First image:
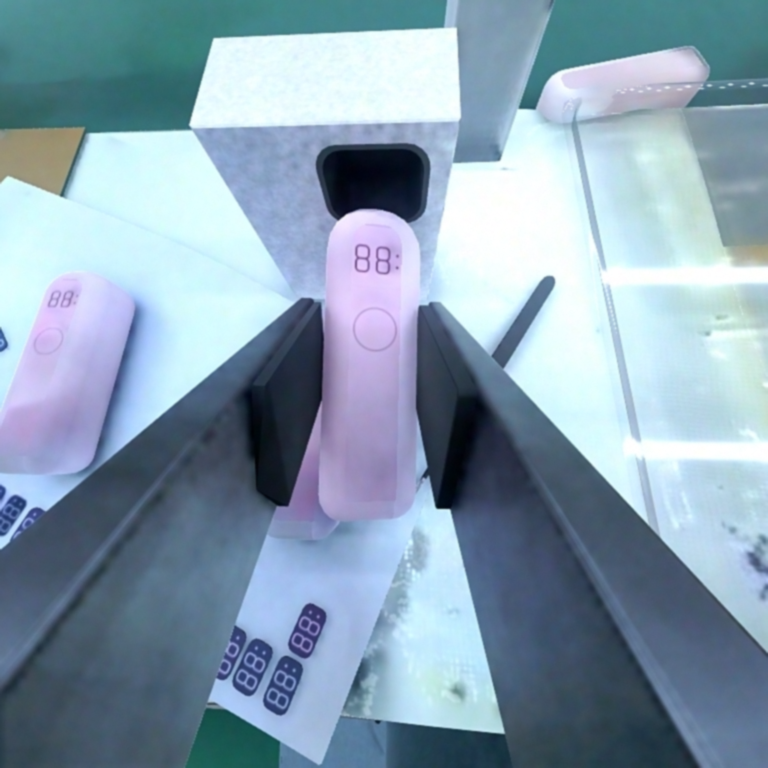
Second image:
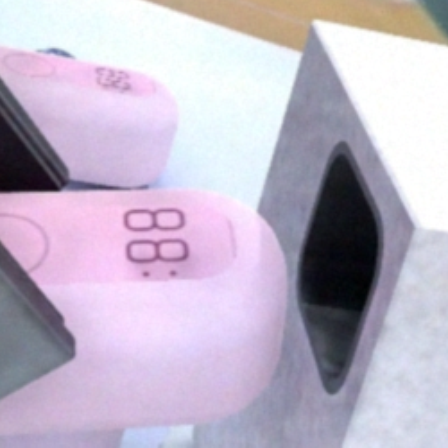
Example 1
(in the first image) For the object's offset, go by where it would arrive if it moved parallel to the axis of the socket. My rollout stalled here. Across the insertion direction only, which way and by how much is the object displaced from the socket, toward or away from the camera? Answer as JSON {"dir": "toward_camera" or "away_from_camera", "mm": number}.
{"dir": "away_from_camera", "mm": 7.7}
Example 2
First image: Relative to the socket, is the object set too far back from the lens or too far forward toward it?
Too far back from the lens, 7.7 mm.
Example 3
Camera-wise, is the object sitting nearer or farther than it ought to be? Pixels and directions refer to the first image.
farther
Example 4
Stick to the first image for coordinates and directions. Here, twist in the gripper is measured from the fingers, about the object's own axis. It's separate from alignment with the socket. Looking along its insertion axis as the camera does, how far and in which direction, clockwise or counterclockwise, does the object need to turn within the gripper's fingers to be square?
It needs to turn 8° counterclockwise in the fingers.
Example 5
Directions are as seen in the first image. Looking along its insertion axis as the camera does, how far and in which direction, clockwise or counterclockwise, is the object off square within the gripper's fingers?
It's 8° clockwise off square in the fingers.
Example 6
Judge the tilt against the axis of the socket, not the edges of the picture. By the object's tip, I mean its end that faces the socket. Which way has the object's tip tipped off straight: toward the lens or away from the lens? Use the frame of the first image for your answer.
Toward the lens, by 12°.
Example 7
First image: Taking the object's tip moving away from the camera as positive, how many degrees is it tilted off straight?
-12°
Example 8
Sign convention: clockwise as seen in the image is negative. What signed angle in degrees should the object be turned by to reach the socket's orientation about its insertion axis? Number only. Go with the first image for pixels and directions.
13
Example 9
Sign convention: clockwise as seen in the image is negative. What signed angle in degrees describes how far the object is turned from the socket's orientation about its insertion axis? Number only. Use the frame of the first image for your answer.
-13
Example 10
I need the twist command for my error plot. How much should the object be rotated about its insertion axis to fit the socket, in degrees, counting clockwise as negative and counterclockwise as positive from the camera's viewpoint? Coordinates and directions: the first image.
13°
